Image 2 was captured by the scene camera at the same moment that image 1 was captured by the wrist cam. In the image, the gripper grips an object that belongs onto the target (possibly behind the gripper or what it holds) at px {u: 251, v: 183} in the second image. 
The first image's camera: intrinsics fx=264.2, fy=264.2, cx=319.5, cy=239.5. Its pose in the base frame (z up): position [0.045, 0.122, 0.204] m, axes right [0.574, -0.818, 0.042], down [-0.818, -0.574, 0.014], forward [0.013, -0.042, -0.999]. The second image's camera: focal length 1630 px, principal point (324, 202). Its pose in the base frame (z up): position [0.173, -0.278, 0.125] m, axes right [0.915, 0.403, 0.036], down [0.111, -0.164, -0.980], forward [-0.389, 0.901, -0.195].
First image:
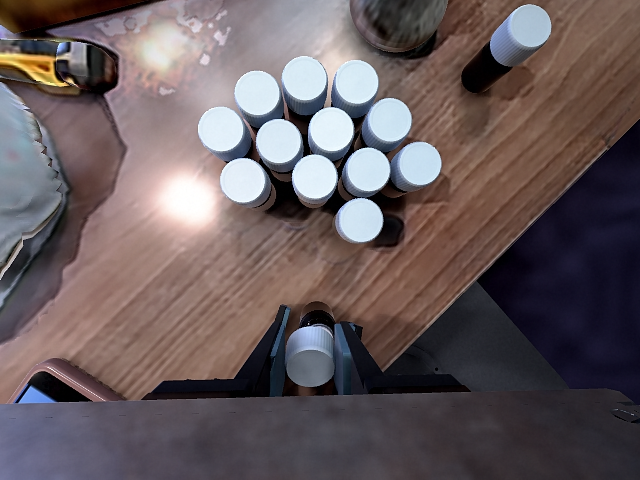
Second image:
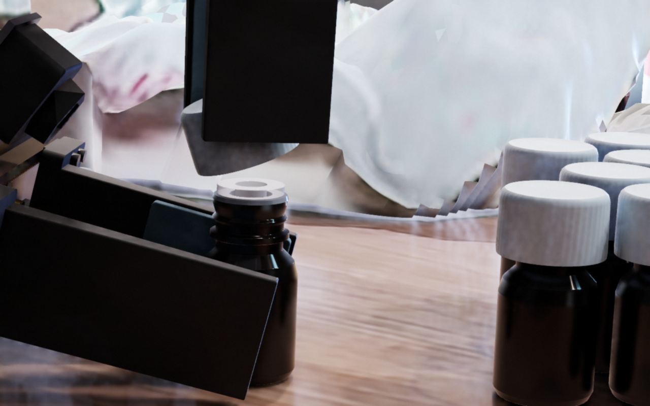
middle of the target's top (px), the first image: (319, 341)
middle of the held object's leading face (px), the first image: (310, 346)
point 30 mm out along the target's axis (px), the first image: (321, 367)
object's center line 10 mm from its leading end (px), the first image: (310, 359)
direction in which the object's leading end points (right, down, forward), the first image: [-0.03, -0.34, 0.94]
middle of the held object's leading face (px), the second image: (248, 156)
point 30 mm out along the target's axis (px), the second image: (254, 64)
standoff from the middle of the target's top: 6.0 mm
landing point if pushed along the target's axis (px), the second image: (247, 180)
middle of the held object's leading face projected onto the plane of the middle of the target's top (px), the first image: (310, 342)
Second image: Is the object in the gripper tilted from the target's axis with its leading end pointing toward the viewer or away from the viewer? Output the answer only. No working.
away
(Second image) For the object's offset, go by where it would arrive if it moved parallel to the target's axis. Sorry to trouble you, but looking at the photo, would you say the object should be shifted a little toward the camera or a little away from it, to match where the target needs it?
toward
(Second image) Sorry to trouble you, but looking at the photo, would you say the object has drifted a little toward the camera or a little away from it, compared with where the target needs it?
away
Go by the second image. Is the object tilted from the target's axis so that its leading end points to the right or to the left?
right
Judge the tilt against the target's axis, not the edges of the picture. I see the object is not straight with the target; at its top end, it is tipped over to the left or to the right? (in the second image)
It is tipped to the left.
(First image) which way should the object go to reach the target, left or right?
right
